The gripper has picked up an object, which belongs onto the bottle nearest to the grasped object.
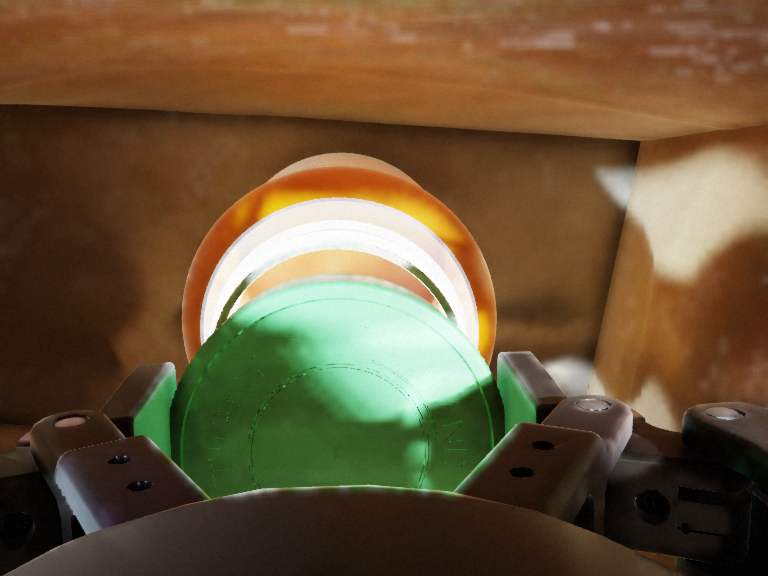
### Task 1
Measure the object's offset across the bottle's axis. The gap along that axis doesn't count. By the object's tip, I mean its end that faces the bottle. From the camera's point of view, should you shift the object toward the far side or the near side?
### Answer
The near side

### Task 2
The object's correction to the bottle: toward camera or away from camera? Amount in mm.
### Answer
Toward camera, 9.8 mm.

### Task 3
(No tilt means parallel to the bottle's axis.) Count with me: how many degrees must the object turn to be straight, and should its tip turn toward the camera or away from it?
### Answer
3 degrees, toward the camera.

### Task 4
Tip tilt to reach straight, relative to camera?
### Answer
3° toward the camera.

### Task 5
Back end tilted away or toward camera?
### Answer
toward
